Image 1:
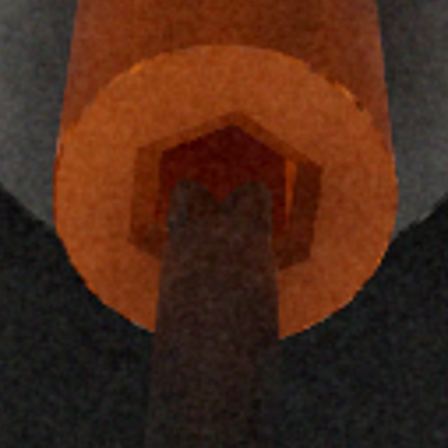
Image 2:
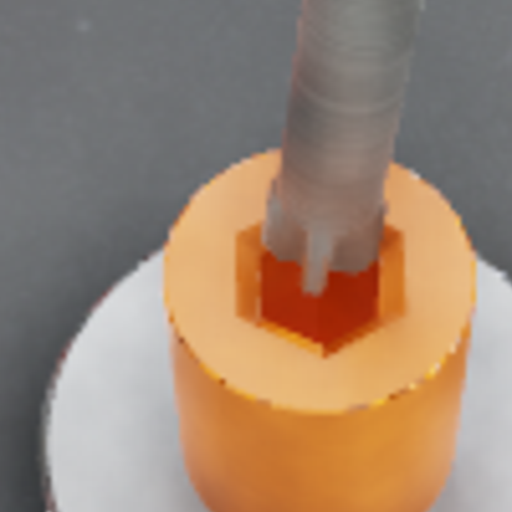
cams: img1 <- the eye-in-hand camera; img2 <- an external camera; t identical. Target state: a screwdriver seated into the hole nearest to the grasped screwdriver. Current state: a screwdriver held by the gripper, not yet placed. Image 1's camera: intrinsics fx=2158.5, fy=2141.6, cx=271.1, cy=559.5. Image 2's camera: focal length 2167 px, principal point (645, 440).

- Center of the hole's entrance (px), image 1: (224, 205)
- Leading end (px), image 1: (219, 217)
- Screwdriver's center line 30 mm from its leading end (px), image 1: (215, 390)
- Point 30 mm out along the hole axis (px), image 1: (222, 419)
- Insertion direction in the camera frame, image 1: [-0.01, -0.63, 0.77]
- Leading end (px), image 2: (317, 260)
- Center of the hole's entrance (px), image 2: (321, 273)
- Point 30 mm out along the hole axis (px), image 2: (322, 73)
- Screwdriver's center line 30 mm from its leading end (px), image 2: (356, 34)
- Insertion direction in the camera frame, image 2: [-0.14, 0.45, 0.88]
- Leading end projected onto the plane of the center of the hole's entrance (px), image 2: (317, 271)
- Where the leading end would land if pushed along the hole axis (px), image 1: (220, 206)
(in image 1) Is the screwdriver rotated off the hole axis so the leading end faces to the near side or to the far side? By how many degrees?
Far side, 7°
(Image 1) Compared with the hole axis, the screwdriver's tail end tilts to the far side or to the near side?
Near side
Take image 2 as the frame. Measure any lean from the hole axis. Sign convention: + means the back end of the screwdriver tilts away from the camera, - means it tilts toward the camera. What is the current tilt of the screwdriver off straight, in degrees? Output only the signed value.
+4
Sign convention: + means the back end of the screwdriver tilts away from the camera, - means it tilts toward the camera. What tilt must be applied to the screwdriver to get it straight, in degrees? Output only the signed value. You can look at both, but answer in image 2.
-4
